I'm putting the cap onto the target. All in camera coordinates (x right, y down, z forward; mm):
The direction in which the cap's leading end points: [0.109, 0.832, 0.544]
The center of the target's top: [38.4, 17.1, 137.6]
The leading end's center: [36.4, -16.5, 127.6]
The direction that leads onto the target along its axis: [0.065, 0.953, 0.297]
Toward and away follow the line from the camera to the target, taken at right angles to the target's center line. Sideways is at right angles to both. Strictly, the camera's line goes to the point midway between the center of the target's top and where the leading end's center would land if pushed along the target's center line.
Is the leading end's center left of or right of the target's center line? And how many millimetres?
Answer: Right, 0.2 mm
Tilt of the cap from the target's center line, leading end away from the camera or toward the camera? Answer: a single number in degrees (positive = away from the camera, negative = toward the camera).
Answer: +16
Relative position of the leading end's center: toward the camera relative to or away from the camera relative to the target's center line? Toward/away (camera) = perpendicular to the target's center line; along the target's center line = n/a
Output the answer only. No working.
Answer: Away
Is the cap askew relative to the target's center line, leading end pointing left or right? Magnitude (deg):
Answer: Left, 2°
